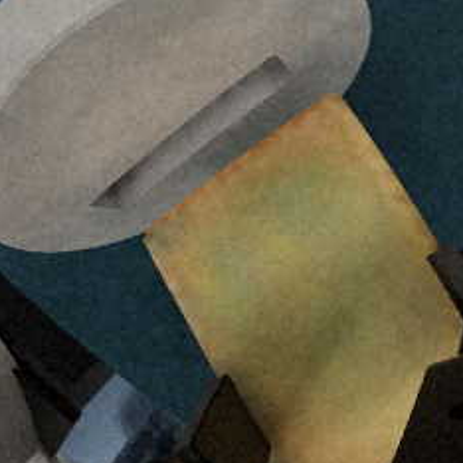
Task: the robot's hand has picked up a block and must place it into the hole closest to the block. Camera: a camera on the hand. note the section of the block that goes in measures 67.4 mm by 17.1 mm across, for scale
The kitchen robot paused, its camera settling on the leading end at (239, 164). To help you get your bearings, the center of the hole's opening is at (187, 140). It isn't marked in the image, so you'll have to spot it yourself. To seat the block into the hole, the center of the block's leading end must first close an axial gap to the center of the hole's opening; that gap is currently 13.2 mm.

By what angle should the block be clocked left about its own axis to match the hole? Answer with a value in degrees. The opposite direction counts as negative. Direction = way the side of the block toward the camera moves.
1
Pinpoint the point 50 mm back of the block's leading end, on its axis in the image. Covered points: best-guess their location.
(334, 319)
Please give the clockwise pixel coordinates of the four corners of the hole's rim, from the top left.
(87, 206), (274, 53), (295, 77), (125, 209)
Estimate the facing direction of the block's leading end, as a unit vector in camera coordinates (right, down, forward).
[-0.52, -0.85, 0.12]
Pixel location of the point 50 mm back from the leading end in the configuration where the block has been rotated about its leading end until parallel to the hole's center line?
(332, 321)
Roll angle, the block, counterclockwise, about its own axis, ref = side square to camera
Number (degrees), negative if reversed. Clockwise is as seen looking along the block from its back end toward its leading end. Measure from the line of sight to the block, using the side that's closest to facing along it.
14
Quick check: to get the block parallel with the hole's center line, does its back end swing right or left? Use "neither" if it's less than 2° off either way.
neither
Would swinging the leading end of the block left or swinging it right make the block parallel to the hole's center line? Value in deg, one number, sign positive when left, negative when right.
-1
